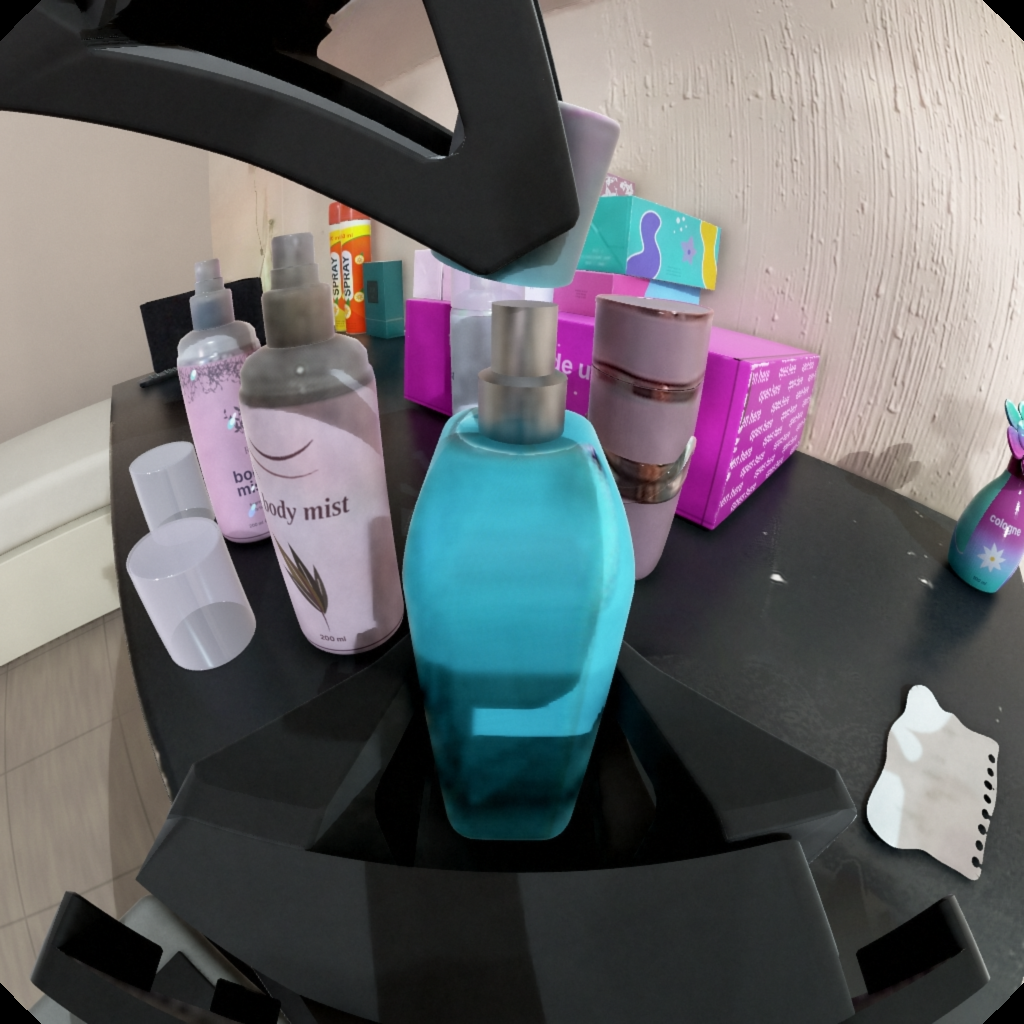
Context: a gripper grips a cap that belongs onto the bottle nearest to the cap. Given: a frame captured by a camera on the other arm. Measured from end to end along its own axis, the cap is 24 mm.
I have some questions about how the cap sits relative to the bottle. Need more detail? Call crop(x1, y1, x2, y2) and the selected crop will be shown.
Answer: crop(370, 130, 630, 390)
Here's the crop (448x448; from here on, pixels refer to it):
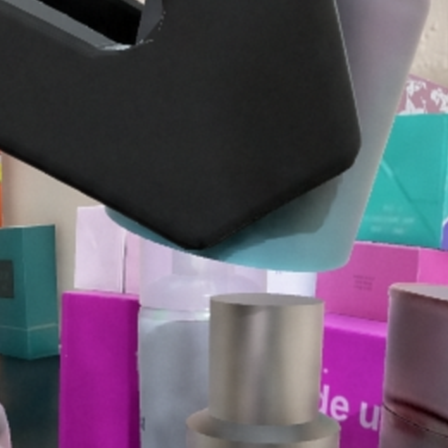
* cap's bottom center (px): [228, 224]
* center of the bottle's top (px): [266, 298]
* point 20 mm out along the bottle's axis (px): [272, 74]
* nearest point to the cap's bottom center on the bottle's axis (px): [268, 225]
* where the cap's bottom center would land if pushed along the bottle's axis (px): [227, 298]
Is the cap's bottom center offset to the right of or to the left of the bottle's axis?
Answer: left
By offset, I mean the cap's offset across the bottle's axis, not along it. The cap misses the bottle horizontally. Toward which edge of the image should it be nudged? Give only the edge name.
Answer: right
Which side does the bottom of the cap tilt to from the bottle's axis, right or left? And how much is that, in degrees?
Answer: left, 12°
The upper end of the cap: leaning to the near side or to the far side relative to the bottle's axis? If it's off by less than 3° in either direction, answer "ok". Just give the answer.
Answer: near side
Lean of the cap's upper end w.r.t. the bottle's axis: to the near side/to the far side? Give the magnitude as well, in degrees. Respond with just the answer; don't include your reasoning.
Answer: near side, 14°
